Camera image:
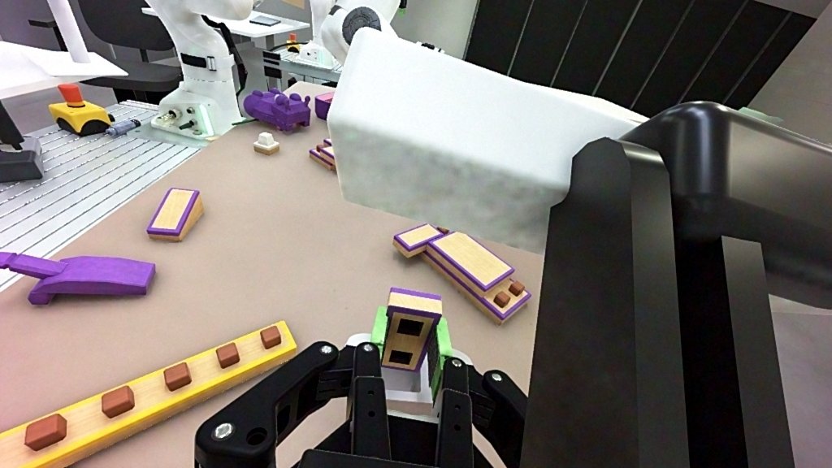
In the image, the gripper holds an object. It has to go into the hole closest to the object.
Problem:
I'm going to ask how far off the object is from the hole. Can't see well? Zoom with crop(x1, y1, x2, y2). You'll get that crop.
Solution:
crop(320, 310, 450, 440)
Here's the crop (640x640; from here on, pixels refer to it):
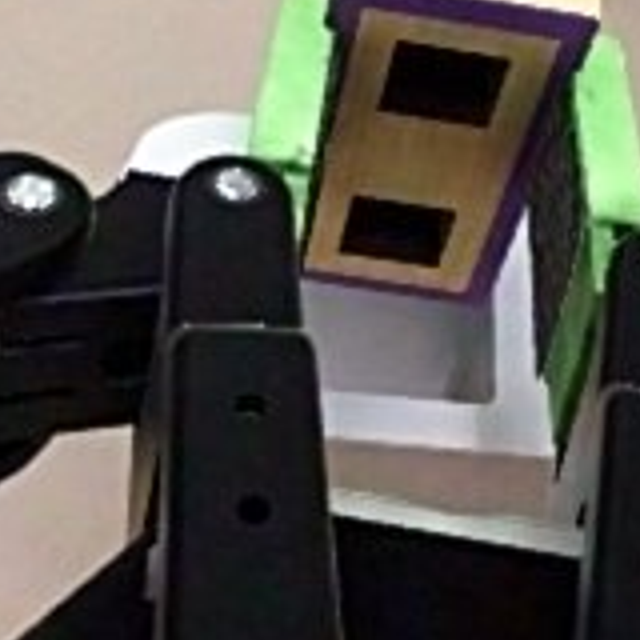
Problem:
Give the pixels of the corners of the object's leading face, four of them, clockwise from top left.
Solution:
(280, 177), (490, 210), (487, 312), (264, 278)
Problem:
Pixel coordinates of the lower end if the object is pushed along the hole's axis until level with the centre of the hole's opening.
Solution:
(368, 288)
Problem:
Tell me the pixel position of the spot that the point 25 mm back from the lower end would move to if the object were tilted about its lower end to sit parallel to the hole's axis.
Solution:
(411, 141)
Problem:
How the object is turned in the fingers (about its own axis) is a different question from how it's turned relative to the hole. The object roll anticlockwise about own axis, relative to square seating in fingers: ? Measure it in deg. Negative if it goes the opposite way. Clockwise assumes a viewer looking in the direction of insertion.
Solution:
1
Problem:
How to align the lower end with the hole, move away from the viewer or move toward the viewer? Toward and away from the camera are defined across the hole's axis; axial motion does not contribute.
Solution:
Toward
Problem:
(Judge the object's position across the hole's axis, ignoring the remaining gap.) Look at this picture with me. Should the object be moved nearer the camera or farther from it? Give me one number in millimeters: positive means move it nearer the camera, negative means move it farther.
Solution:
+5 mm
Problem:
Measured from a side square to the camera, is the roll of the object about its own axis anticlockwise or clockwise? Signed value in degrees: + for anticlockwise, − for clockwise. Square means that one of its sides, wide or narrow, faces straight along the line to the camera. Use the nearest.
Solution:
11
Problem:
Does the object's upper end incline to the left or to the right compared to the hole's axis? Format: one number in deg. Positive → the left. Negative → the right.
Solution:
0
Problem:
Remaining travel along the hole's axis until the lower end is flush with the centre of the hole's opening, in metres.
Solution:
0.012 m
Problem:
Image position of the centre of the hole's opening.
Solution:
(379, 330)
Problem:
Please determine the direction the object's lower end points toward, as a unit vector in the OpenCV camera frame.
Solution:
[-0.21, 0.79, 0.58]
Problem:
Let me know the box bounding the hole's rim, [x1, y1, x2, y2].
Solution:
[254, 257, 495, 406]
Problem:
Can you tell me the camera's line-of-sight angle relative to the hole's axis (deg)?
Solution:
29
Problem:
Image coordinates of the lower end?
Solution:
(381, 243)
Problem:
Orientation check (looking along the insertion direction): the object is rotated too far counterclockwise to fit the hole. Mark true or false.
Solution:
False
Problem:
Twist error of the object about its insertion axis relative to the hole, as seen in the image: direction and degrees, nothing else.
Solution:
clockwise 3°
